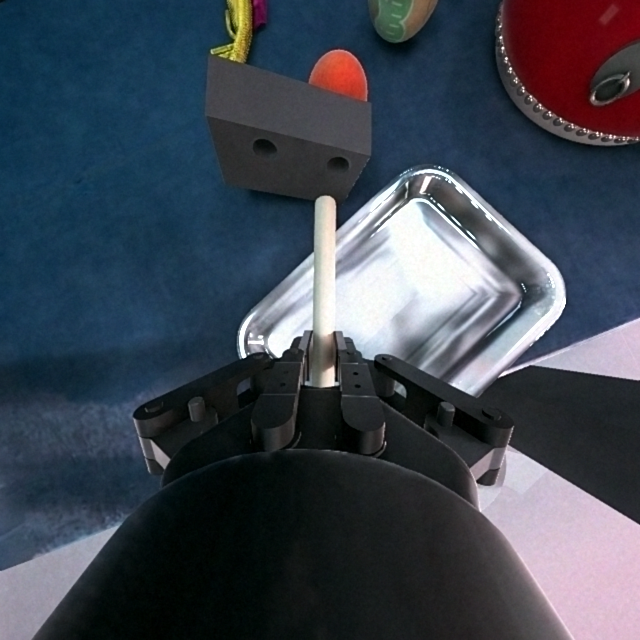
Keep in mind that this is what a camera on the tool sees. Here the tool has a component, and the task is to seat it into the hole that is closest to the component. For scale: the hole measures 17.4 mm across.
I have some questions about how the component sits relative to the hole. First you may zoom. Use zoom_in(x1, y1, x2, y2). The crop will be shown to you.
zoom_in(230, 120, 390, 280)
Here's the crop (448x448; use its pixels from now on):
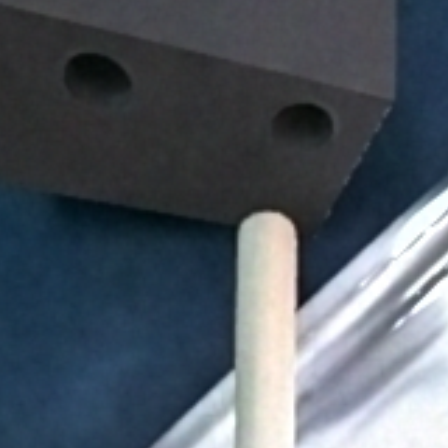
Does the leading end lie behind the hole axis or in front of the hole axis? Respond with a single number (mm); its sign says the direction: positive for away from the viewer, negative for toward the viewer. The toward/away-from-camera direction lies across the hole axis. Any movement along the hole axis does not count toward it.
+7.3
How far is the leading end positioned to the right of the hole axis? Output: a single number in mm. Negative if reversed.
-9.3
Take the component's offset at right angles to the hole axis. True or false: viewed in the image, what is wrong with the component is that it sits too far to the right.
False
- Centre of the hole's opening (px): (301, 129)
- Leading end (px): (267, 225)
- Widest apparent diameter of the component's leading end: 51 px
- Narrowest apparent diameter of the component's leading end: 34 px
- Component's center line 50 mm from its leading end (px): (264, 393)
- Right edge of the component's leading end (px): (292, 224)
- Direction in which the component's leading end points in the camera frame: [0.02, -0.99, 0.10]
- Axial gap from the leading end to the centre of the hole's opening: 23.0 mm
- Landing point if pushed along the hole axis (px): (268, 149)
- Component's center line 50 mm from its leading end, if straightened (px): (263, 394)
